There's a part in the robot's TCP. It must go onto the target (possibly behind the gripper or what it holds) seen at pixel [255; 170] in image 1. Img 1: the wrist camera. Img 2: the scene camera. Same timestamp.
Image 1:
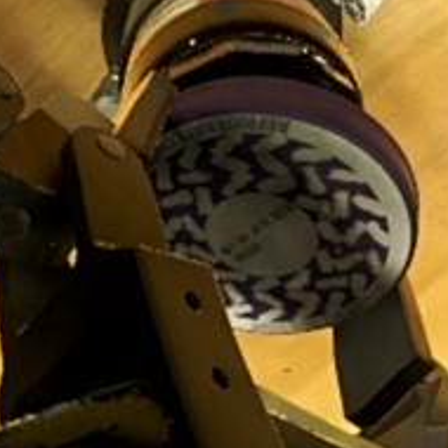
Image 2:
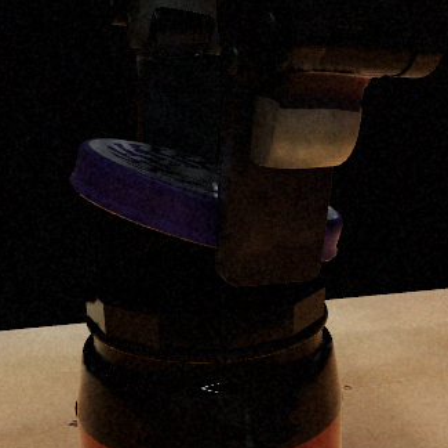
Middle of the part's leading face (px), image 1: [265, 210]
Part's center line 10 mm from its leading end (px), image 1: [260, 241]
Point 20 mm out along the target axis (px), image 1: [264, 213]
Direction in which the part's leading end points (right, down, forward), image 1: [0.14, -0.60, 0.79]
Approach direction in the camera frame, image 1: [-0.09, -0.45, 0.89]
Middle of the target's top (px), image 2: [208, 275]
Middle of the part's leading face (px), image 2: [207, 215]
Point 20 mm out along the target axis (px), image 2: [205, 197]
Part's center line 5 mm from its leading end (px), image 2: [213, 196]
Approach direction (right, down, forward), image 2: [-0.02, 0.93, 0.37]
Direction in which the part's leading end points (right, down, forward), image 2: [-0.29, 0.91, 0.28]
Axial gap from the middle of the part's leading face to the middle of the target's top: 15 mm
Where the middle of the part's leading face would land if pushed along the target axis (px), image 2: [209, 272]
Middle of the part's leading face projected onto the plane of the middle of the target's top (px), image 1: [258, 178]

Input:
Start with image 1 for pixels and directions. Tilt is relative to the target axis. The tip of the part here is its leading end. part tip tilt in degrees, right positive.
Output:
15

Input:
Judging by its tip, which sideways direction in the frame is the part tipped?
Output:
Right

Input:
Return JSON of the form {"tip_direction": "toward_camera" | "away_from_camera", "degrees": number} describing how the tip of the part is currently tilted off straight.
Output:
{"tip_direction": "toward_camera", "degrees": 8}

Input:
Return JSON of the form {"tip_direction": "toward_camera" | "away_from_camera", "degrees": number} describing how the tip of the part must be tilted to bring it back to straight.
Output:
{"tip_direction": "away_from_camera", "degrees": 8}

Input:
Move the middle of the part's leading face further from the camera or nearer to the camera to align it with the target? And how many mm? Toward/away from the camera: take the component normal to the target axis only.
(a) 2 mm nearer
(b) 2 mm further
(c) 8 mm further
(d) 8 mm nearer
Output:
a

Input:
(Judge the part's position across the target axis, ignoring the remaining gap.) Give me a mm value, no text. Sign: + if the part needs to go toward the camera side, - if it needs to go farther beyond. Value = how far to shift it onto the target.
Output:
2

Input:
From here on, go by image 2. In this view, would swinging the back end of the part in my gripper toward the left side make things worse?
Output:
No

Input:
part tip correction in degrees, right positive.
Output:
16
